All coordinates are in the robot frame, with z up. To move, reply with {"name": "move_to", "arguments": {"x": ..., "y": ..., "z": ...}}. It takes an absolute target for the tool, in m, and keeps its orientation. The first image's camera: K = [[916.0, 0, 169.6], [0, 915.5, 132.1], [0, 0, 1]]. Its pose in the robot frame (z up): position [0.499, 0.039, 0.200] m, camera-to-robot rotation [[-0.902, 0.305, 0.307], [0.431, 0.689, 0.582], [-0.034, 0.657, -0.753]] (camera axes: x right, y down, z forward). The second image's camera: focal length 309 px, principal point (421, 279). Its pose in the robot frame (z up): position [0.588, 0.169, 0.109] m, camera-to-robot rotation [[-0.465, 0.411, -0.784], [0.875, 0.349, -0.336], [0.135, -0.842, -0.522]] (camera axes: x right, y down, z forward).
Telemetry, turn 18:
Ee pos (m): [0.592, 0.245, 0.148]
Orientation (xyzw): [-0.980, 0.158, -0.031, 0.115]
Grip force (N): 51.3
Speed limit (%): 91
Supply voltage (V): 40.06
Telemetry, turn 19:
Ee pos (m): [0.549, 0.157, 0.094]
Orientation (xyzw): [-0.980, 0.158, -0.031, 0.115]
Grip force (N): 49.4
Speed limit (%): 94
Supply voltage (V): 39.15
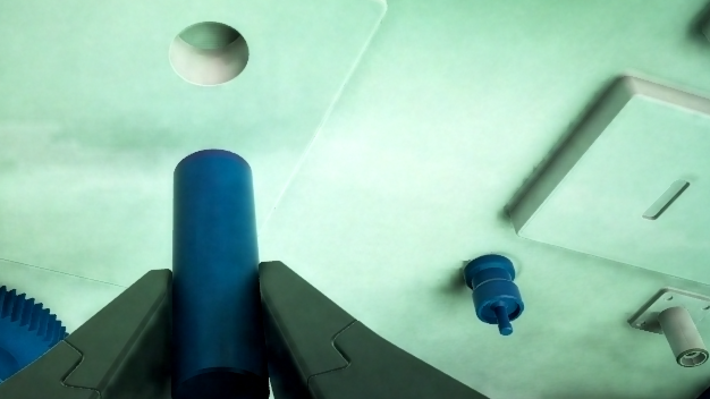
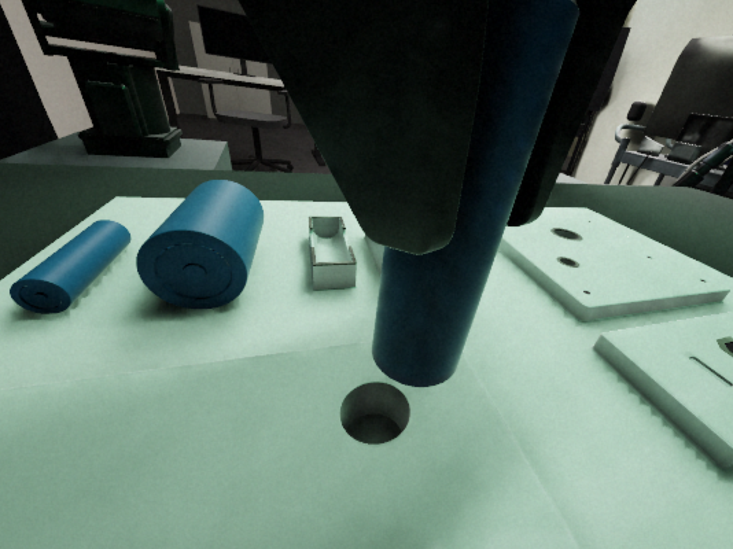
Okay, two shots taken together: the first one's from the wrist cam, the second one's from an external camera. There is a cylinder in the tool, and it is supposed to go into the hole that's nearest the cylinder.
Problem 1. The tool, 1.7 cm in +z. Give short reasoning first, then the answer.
Now at [0.549, 0.157, 0.094]
Move by [0.000, 0.000, 0.017]
x: 0.549 + 0.000 = 0.549
y: 0.157 + 0.000 = 0.157
z: 0.094 + 0.017 = 0.111
Final answer: {"name": "move_to", "arguments": {"x": 0.549, "y": 0.157, "z": 0.111}}
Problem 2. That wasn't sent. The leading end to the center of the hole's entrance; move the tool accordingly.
{"name": "move_to", "arguments": {"x": 0.546, "y": 0.148, "z": 0.067}}
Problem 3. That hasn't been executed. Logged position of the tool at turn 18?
[0.592, 0.245, 0.148]
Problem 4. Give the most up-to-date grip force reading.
49.4 N
